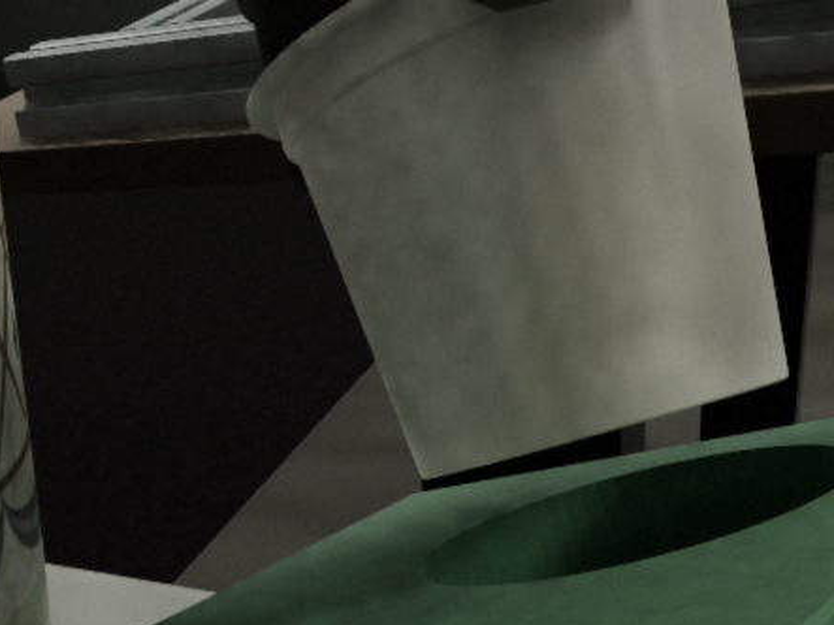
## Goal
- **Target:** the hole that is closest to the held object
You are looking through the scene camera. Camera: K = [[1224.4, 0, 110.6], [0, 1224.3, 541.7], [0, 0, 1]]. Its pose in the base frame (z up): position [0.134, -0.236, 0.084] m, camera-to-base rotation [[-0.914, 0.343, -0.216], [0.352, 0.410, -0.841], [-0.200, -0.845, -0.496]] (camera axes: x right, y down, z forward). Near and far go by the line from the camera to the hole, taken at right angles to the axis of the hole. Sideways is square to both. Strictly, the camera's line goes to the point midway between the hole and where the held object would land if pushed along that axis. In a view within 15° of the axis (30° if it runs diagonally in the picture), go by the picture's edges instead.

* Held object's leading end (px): [595, 431]
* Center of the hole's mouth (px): [622, 512]
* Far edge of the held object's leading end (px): [594, 428]
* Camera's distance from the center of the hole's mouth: 13.6 cm
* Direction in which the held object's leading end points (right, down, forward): [0.28, 0.96, 0.00]
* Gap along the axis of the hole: 8.3 mm
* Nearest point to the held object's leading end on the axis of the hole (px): [600, 436]
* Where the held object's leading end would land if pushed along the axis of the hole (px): [617, 505]
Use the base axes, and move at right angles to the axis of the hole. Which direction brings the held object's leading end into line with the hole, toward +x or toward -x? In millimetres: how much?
+x, 2.2 mm
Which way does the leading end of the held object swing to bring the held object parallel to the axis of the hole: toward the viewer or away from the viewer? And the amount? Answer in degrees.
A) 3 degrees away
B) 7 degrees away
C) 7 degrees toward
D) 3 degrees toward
B
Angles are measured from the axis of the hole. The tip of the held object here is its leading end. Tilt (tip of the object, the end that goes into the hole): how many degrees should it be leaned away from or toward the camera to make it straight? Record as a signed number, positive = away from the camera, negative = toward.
7°
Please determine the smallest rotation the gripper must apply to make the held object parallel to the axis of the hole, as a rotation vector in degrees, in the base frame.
[-6, 4, 2]
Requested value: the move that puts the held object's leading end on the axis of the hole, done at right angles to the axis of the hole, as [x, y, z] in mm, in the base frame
[2.2, 3.4, 1.5]
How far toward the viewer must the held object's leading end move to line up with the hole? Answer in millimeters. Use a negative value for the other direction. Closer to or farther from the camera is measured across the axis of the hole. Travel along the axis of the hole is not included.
4.3
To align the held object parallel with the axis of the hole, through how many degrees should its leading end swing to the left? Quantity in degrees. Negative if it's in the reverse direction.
-1
